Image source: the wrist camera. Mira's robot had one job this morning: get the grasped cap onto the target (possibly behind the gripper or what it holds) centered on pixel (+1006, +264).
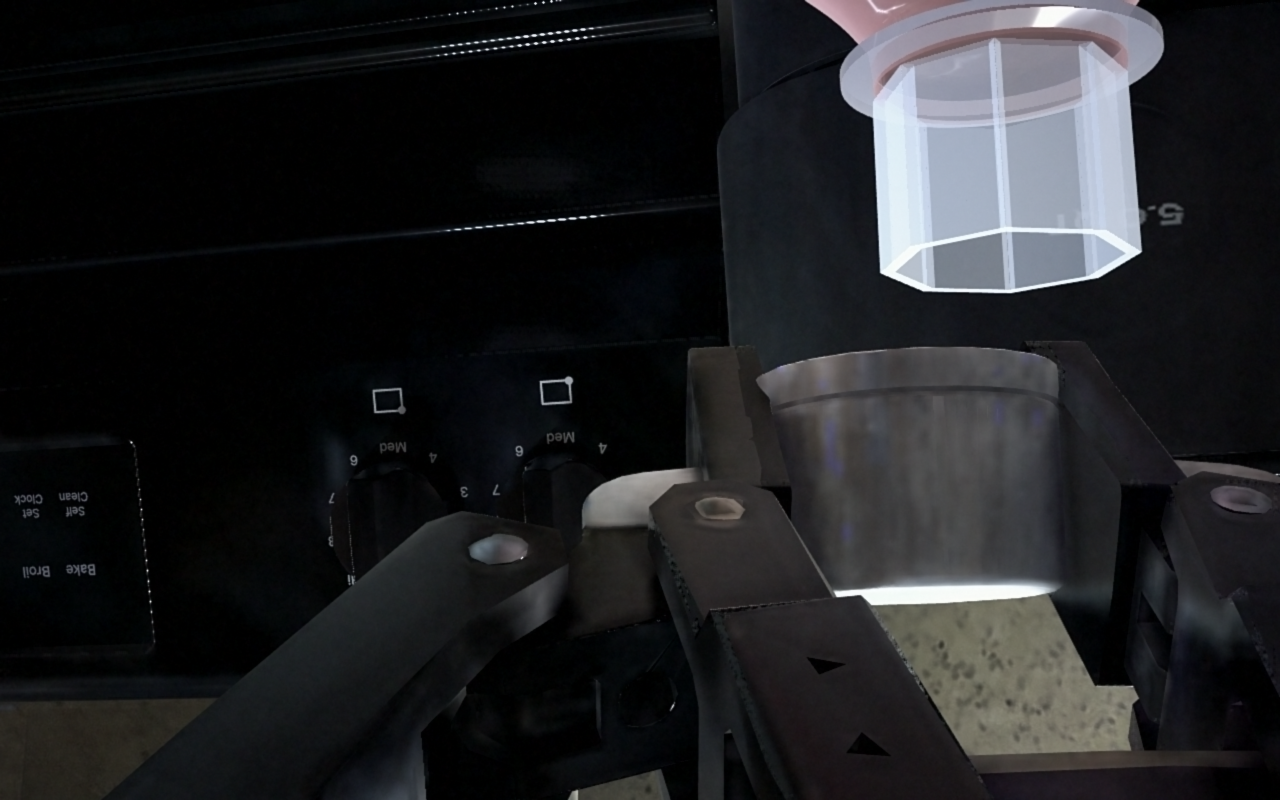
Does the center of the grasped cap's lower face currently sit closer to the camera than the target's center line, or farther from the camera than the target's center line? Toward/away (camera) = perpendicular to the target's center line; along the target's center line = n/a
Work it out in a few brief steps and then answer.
Leading end at (901, 375), target at (1006, 264)
Gap along the axis ≈ 11.0 mm
Pushed straight on, it lands at (895, 275)
Its miss has a component of 2.3 px farther from the camera
Scale that way ≈ 2.49 px/mm
Offset = 2.3 / 2.49 = 0.9 mm
Final answer: Farther
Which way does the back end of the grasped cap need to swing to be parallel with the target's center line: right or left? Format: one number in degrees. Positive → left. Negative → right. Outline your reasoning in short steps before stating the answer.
Leading end at (901, 375)
20 mm back along its center line: (913, 563)
If it were straight, that would be at (911, 564)
The difference has a component of 1.9 px right
At about 9.79 px/mm, that's 1.9 / 9.79 = 0.2 mm
Its back end leans asin(0.2 / 20) = 1° that way, so its leading end points left
Final answer: 1
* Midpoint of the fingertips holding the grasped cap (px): (879, 424)
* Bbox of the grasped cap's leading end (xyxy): [752, 340, 1056, 404]
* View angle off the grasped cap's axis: 78°
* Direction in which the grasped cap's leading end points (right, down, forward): [-0.03, -0.98, 0.20]
